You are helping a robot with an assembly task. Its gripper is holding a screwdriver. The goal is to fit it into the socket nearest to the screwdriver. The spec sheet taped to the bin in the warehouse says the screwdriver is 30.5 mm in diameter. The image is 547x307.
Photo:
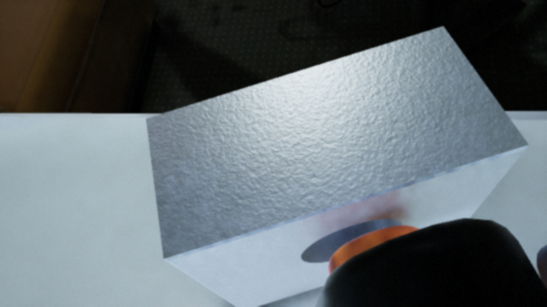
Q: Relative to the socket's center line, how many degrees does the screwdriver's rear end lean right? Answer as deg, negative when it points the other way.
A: 0
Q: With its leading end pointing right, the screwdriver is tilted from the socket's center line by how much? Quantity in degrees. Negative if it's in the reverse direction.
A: 0
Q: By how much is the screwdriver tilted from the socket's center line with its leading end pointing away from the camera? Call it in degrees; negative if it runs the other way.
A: 1
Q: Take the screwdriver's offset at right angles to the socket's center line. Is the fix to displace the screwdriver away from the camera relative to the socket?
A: Yes
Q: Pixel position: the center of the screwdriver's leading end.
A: [372, 243]
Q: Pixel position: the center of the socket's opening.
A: [351, 242]
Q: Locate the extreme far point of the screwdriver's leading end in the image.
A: [376, 253]
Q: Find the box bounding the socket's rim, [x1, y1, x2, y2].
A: [301, 218, 401, 262]
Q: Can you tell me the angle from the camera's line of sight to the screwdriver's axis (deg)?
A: 75 deg
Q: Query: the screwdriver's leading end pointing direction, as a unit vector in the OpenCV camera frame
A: [-0.26, -0.82, 0.52]
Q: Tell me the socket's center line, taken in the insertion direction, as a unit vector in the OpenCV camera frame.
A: [-0.26, -0.82, 0.51]
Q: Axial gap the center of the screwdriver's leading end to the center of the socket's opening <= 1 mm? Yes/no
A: no
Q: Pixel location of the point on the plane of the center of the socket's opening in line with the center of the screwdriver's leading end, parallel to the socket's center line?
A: [368, 233]
